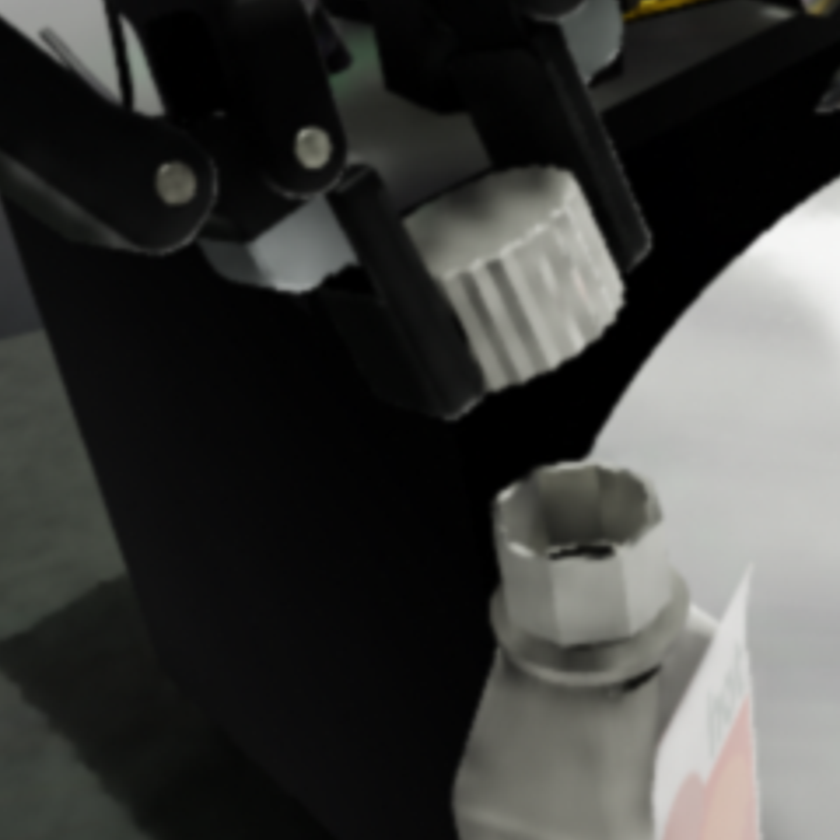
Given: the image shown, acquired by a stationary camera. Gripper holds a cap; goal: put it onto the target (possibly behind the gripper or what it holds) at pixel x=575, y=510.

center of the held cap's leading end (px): x=518, y=328
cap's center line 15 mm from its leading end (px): x=478, y=243
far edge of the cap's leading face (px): x=514, y=282
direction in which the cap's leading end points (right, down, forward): [0.43, 0.82, 0.39]
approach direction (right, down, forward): [0.19, 0.86, 0.48]
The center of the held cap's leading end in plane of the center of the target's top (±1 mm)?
no
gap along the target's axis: 30.8 mm
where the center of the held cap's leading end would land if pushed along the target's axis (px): x=543, y=495
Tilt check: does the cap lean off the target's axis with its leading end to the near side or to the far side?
near side
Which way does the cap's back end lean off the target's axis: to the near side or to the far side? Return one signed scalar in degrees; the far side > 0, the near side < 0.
3
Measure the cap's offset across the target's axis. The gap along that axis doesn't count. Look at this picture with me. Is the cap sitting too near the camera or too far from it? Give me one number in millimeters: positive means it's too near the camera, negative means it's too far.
-4.8 mm
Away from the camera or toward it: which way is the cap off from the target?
away
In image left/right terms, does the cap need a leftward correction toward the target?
No
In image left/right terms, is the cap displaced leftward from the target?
Yes
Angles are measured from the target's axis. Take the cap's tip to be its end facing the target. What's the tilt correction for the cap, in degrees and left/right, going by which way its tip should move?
15° left
